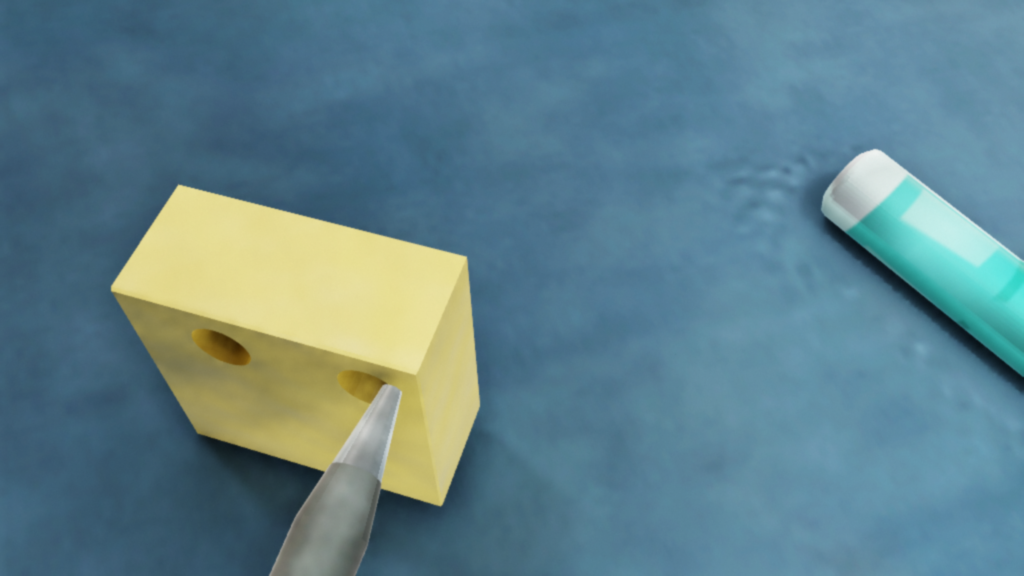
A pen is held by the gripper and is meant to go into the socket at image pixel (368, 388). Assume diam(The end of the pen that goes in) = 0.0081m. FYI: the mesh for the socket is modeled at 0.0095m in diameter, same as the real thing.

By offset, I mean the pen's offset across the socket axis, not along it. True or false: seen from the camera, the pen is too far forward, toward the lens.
True
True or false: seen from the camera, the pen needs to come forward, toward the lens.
False
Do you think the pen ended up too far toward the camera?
Yes
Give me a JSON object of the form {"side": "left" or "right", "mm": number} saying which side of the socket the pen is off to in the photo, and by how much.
{"side": "right", "mm": 3.1}
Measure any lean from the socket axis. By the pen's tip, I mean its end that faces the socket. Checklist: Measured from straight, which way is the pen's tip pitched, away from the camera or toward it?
The tip is pitched 2° toward the camera.
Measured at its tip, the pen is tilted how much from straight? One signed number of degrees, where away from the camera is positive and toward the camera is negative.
-2°
